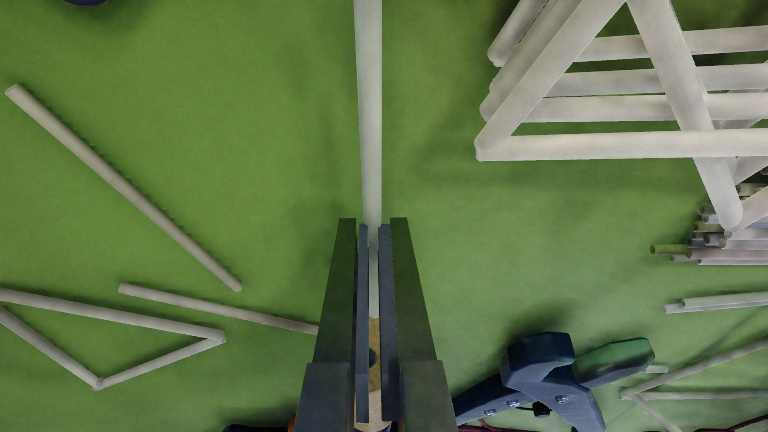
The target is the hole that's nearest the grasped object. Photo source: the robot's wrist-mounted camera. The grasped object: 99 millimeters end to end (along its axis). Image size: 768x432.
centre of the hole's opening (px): [365, 358]
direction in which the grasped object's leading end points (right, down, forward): [-0.01, 0.65, 0.76]
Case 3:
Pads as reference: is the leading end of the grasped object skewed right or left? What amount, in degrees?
0°
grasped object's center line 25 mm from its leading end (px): [373, 269]
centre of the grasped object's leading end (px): [374, 313]
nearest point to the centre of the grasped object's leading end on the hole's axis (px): [362, 333]
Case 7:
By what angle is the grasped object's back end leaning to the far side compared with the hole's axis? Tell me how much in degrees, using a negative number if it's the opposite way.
-1
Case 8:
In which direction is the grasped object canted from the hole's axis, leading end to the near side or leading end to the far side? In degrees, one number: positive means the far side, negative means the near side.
1
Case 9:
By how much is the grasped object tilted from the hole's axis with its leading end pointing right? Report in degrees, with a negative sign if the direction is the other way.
-1
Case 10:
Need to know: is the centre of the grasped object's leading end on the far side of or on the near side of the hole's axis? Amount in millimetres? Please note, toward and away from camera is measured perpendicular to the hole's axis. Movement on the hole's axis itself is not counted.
6.4 mm to the far side
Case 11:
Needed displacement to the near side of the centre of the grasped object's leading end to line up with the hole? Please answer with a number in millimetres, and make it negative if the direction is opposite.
6.4
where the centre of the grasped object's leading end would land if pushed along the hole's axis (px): [376, 339]
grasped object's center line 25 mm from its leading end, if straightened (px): [371, 268]
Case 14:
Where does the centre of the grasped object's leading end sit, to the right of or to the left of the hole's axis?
right
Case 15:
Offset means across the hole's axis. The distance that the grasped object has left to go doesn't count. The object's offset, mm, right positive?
4.3 mm
